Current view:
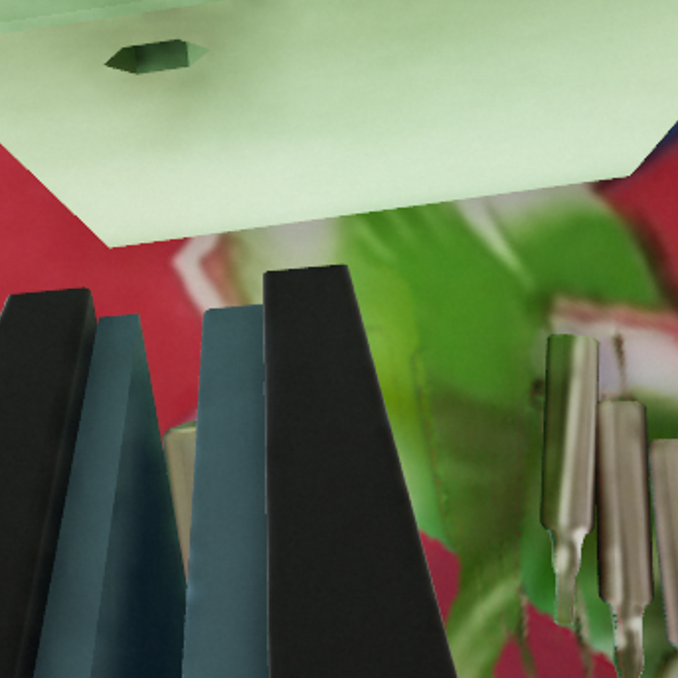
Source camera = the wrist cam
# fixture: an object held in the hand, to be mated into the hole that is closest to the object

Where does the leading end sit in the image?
[202, 425]

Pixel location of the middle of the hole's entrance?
[156, 57]

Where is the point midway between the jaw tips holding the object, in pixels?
[213, 528]

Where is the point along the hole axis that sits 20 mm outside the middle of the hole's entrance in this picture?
[196, 403]

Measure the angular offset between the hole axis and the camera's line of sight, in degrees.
71

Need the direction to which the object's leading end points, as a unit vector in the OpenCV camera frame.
[-0.14, -0.99, 0.06]

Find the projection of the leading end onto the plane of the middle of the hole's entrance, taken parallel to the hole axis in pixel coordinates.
[162, 79]

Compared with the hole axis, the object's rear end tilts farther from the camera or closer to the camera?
farther

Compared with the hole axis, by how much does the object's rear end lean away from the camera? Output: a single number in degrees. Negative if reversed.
+14

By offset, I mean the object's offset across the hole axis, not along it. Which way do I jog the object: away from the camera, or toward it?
toward

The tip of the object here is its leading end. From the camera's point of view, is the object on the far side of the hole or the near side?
The far side

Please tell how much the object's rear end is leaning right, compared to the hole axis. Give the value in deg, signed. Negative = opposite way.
+1

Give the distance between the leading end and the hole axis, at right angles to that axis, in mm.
4.4
